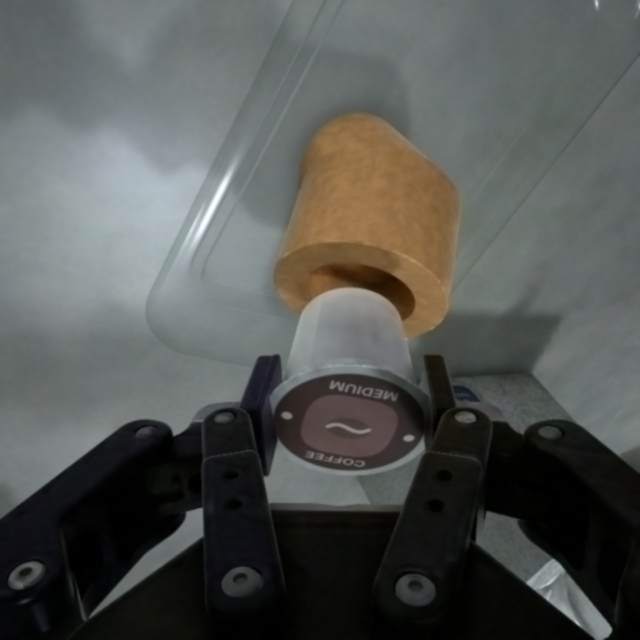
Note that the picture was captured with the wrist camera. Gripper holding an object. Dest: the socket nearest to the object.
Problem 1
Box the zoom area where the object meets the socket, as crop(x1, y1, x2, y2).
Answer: crop(200, 210, 510, 520)
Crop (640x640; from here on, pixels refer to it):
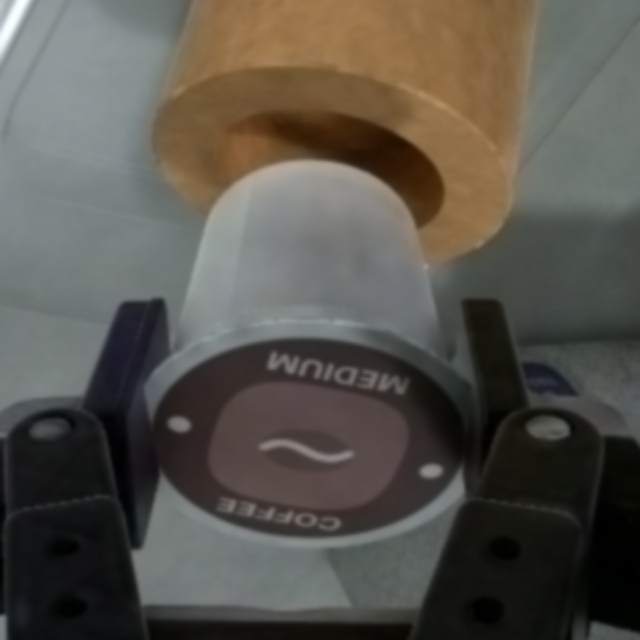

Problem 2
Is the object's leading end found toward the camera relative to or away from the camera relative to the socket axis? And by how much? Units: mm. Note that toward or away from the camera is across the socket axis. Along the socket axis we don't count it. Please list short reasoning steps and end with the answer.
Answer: Leading end at (310, 242), socket at (327, 179)
Gap along the axis ≈ 13.1 mm
Pushed straight in, it lands at (324, 178)
Its miss has a component of 0.5 px toward the camera
Scale that way ≈ 3.01 px/mm
Offset = 0.5 / 3.01 = 0.2 mm
So: Toward, 0.2 mm

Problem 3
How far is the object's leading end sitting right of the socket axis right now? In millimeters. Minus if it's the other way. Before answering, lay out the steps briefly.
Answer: Leading end at (310, 242), socket at (327, 179)
Gap along the axis ≈ 13.1 mm
Pushed straight in, it lands at (324, 178)
Its miss has a component of 2.7 px left
Scale that way ≈ 5.7 px/mm
Offset = 2.7 / 5.7 = 0.5 mm
So: -0.5

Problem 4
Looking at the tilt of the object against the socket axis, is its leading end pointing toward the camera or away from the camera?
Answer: Away

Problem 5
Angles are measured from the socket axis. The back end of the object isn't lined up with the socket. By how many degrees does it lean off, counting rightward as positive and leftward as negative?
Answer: +8°
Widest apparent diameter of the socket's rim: 234 px
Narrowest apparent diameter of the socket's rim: 125 px
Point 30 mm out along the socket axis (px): (292, 331)
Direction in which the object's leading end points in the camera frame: [0.05, -0.65, 0.75]
